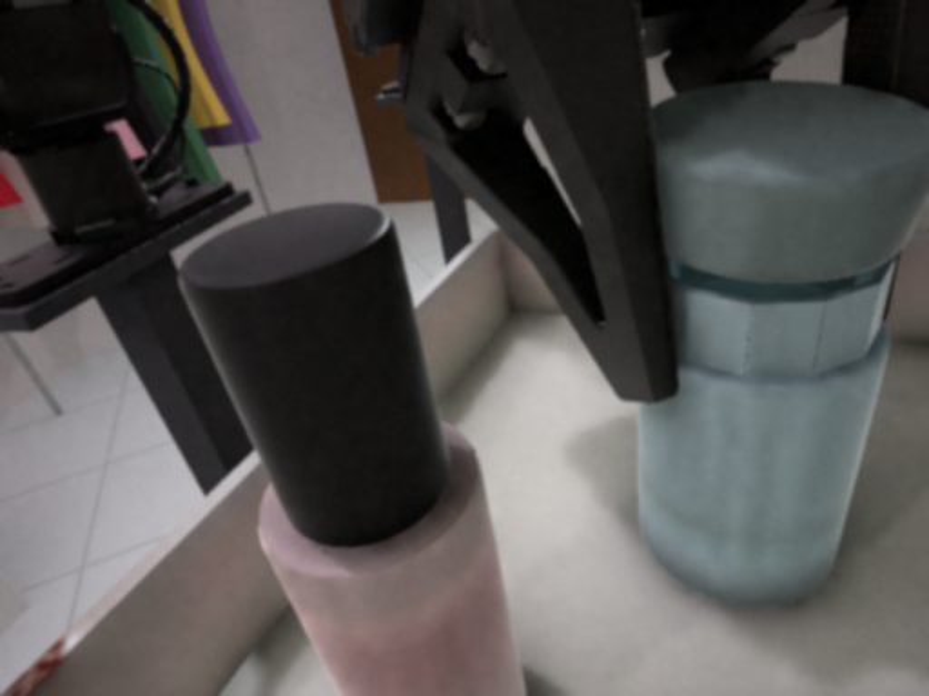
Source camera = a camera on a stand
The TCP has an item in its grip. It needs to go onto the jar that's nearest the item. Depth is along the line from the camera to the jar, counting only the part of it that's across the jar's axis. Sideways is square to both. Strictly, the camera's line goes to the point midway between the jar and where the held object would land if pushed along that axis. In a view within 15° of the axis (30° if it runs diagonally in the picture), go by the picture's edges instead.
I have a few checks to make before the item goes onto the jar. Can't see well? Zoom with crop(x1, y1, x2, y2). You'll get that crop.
crop(469, 0, 929, 460)
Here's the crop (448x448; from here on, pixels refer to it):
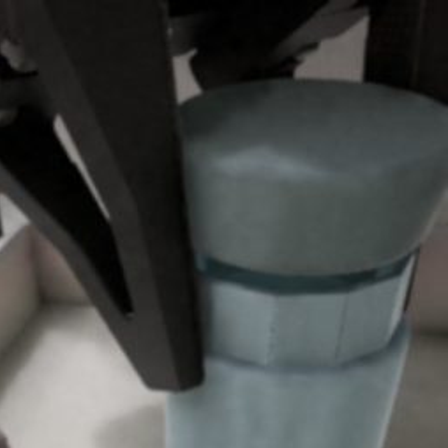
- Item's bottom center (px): (281, 211)
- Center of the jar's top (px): (286, 245)
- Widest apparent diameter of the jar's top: 237 px
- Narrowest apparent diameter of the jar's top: 89 px
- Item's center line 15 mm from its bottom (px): (301, 123)
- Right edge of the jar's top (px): (414, 248)
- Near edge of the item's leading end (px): (271, 277)
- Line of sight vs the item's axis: 63°
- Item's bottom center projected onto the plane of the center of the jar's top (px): (278, 237)
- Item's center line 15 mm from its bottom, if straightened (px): (290, 120)
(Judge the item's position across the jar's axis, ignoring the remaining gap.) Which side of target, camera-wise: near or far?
Far.
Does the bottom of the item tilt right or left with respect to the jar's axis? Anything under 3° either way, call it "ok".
Left
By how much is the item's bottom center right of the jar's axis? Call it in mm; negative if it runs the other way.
-1.3
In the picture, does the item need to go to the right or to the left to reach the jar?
It needs to go to the right.
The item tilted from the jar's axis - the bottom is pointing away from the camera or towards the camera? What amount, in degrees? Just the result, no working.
Away, 6°
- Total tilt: 8°
